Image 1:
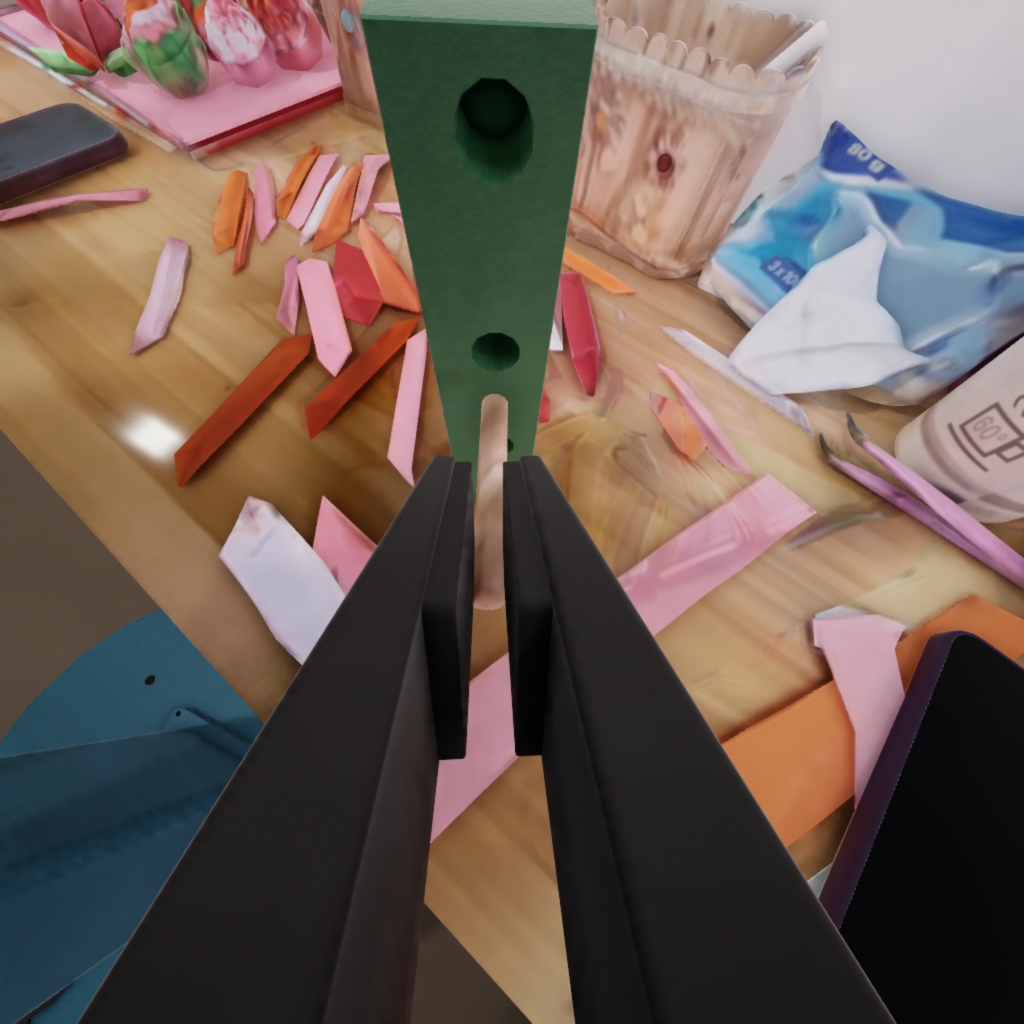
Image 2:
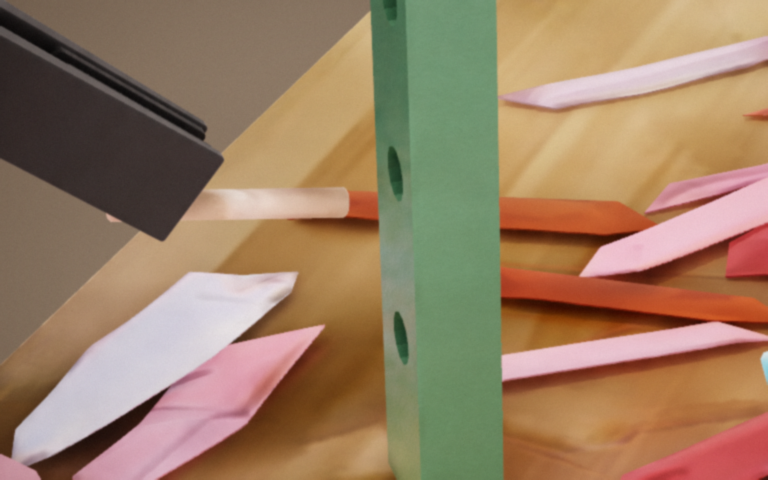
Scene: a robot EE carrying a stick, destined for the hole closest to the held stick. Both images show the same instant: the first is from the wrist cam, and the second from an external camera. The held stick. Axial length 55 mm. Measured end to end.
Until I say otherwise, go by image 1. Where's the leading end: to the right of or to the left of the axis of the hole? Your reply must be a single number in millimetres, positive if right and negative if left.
-0.1

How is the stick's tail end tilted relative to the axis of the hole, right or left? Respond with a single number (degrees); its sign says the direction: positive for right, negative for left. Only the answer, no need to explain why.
-1

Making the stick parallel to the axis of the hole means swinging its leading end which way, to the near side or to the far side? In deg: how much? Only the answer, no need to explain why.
8° to the near side

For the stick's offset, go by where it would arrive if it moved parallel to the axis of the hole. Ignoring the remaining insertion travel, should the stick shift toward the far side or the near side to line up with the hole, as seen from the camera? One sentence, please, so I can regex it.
It should shift toward the near side.

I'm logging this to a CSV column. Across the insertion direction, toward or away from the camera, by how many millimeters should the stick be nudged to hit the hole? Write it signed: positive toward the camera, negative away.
5.5

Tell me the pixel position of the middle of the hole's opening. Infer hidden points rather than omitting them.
(495, 353)

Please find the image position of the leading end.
(495, 402)

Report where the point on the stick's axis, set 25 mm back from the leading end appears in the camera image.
(492, 478)

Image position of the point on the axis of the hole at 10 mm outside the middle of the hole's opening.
(495, 382)

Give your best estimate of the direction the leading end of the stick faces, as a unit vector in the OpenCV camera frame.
[0.00, -0.85, 0.53]

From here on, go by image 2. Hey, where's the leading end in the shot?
(346, 202)

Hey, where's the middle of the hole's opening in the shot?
(395, 173)

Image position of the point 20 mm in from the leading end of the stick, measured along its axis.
(260, 203)

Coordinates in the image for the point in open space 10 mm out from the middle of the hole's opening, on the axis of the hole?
(352, 180)

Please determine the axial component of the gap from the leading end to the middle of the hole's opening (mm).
11.7

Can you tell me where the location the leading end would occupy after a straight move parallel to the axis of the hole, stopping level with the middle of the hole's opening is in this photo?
(395, 194)

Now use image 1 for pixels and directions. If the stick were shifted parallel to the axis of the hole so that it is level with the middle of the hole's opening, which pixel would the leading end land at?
(495, 368)
